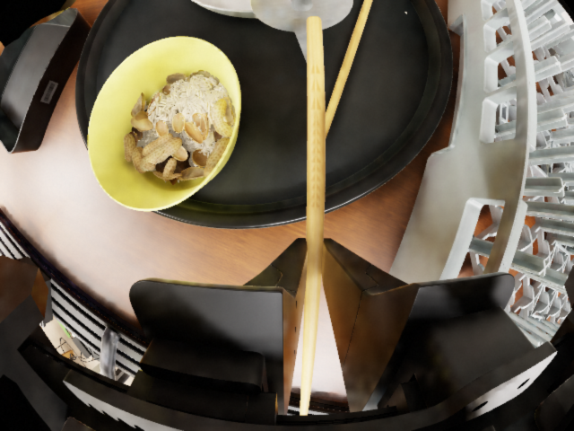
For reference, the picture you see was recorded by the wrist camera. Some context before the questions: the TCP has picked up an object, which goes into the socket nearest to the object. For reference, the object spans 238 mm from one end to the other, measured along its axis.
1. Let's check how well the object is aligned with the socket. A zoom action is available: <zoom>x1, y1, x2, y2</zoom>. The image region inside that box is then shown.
<zoom>260, 0, 360, 100</zoom>
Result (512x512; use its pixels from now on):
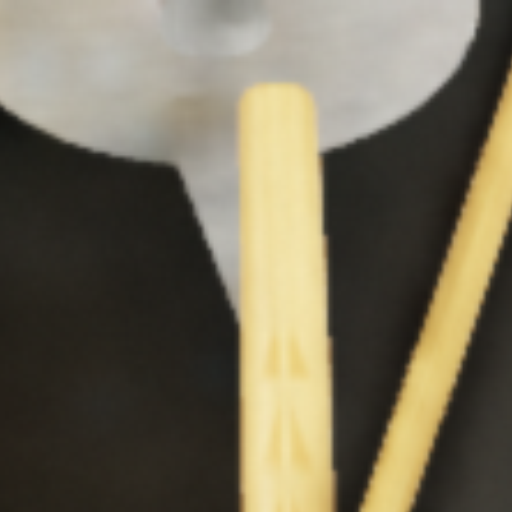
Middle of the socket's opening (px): (214, 23)
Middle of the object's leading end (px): (276, 97)
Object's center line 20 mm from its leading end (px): (283, 278)
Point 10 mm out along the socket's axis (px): (219, 95)
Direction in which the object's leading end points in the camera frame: [0.00, -0.98, -0.18]
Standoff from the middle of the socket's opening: 10 mm
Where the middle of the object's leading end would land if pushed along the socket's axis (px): (269, 22)
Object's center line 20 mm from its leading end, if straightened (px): (289, 267)

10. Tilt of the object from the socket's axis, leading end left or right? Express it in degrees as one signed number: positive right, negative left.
2

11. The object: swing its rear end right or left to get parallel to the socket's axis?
Right

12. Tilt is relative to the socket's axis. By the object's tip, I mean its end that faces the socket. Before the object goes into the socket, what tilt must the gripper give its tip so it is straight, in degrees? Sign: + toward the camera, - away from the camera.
-5°
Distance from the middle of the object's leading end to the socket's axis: 5 mm
